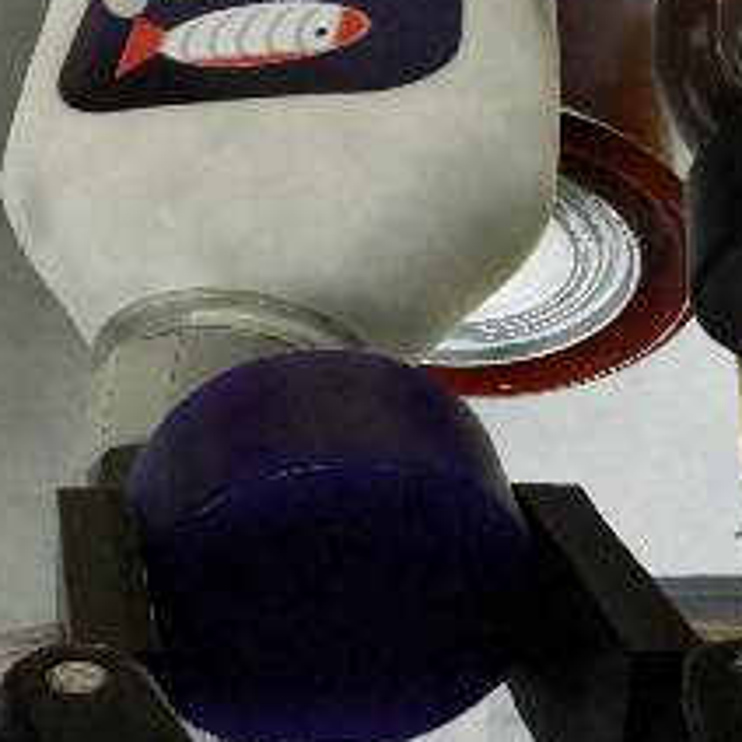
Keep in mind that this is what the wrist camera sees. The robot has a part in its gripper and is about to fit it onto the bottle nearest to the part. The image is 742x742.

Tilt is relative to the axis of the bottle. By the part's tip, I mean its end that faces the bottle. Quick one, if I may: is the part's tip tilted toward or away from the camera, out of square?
Away

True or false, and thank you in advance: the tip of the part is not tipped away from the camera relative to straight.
False

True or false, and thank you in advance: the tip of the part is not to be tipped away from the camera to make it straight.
True

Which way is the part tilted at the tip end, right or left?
Left

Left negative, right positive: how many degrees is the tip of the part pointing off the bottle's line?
-12°

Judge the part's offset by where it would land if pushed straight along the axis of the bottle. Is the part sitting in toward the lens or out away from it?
in

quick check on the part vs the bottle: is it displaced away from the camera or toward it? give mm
toward the camera, 26.7 mm

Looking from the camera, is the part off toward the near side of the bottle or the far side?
Near side

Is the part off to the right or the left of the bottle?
It's off to the right.
